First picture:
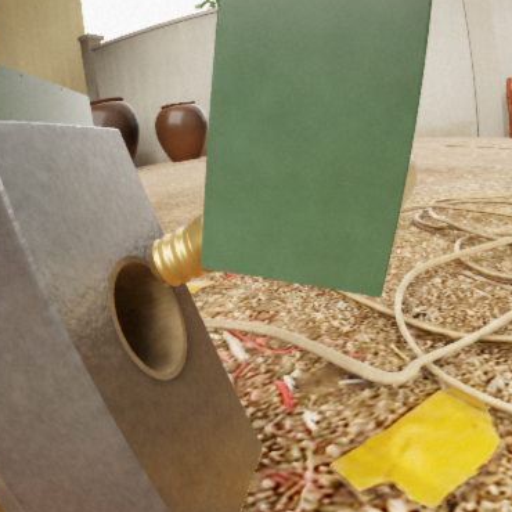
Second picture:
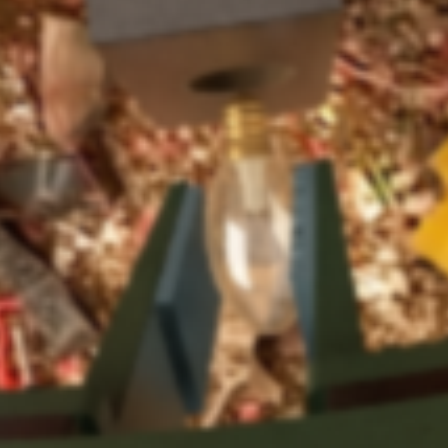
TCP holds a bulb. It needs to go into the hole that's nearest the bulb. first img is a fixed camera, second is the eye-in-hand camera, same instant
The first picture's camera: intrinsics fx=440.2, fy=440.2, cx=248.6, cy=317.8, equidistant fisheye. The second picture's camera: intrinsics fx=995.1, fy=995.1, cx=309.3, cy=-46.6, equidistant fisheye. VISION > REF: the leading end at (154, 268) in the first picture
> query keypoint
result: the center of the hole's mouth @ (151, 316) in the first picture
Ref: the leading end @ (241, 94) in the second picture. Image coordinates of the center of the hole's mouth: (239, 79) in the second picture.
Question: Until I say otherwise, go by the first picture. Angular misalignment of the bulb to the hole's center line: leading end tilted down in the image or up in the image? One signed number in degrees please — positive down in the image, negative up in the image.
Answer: 1
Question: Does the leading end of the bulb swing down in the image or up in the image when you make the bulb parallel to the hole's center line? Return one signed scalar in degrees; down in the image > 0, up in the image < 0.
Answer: -1
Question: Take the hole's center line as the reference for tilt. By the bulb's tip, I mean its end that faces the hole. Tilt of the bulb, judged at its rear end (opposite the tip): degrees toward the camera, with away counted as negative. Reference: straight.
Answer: 2°
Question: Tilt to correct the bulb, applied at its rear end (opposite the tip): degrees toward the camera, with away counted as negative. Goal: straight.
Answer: -2°
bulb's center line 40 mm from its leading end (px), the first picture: (368, 179)
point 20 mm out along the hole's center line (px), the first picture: (247, 280)
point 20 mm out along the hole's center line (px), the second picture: (253, 174)
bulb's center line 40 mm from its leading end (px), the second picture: (266, 295)
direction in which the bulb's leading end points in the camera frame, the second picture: [-0.13, -0.93, 0.35]
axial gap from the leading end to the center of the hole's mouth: 5 mm
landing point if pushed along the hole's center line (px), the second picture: (237, 71)
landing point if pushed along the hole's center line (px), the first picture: (134, 277)
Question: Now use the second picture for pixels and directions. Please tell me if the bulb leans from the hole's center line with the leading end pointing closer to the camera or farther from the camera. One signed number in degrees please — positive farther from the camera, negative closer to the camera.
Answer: 1
